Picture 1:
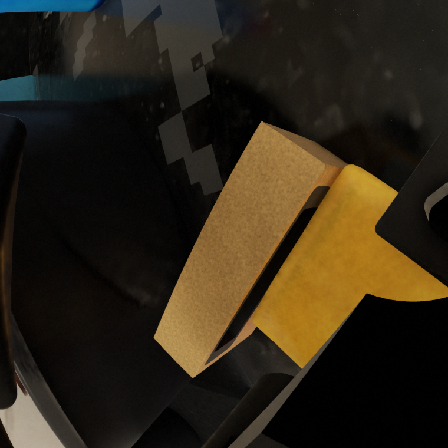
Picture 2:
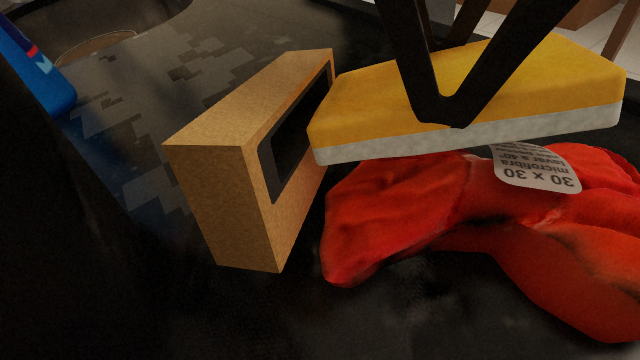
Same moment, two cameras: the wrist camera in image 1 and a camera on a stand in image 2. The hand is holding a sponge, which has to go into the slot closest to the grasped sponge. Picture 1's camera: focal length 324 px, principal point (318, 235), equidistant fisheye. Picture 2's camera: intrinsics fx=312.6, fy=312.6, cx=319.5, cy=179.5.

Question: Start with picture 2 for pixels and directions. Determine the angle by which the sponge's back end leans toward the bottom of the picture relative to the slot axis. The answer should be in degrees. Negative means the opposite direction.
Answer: -10

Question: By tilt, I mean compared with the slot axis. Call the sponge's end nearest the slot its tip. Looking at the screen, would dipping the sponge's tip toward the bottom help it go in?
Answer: No

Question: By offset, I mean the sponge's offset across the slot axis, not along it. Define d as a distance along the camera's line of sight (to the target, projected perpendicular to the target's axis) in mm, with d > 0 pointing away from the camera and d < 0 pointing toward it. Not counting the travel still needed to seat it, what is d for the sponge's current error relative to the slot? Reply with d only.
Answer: 23.2

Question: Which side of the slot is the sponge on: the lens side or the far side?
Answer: the far side

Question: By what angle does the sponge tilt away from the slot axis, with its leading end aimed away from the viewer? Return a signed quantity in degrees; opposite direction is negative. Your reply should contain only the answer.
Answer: 2

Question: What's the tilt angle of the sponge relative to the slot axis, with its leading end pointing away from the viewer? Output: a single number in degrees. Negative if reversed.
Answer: 2

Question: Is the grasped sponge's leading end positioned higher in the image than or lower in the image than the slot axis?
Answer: Higher

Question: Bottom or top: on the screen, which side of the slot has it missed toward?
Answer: top
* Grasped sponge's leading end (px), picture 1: (303, 246)
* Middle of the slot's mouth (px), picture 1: (262, 285)
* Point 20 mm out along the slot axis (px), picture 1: (299, 316)
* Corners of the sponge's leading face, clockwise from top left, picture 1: (344, 161), (361, 170), (272, 309), (248, 318)
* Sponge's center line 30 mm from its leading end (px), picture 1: (359, 292)
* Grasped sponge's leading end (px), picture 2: (328, 114)
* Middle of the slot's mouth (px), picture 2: (307, 117)
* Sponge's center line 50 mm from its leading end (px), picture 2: (429, 93)
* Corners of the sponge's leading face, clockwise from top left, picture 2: (336, 74), (344, 104), (316, 168), (302, 128)
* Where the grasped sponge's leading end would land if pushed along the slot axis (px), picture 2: (322, 114)
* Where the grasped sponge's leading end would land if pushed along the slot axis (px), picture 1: (297, 241)
